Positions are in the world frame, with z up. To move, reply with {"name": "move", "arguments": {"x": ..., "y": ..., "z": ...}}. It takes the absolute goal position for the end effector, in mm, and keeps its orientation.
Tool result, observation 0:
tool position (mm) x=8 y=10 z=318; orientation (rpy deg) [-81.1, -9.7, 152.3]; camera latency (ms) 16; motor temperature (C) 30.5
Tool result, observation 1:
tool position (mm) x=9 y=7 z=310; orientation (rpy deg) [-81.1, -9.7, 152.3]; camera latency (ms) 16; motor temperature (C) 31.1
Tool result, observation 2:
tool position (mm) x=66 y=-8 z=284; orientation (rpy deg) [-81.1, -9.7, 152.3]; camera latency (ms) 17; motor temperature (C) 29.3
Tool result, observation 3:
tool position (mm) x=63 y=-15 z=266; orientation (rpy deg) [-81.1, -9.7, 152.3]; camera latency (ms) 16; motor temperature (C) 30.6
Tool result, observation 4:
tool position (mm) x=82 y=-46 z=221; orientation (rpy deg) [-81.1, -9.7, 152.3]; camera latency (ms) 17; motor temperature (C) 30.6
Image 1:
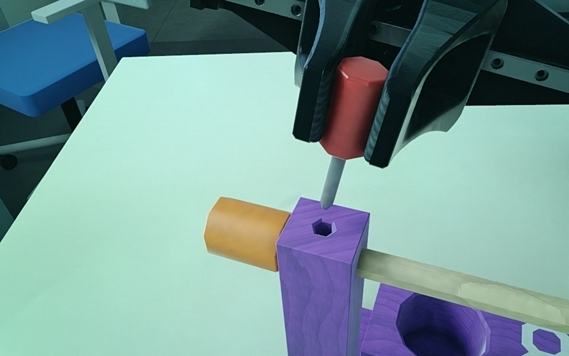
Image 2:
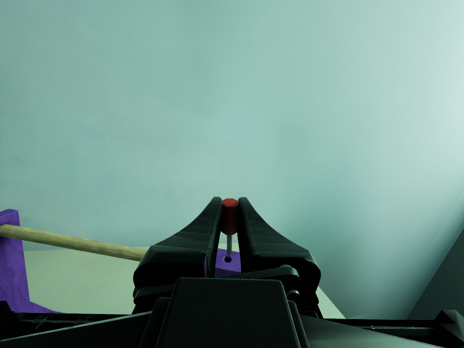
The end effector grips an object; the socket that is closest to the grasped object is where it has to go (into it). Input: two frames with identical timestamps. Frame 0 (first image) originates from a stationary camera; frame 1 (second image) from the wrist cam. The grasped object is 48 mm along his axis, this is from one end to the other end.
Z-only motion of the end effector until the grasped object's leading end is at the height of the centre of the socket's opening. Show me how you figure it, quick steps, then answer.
Now at x=82 y=-46 z=221
Move by x=0 y=0 z=-6
x: 82 + 0 = 82
y: -46 + 0 = -46
z: 221 - 6 = 215
So: {"name": "move", "arguments": {"x": 82, "y": -46, "z": 215}}
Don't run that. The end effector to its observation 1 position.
{"name": "move", "arguments": {"x": 9, "y": 7, "z": 310}}
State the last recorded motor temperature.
30.6 C
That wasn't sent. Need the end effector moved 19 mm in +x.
{"name": "move", "arguments": {"x": 101, "y": -46, "z": 221}}
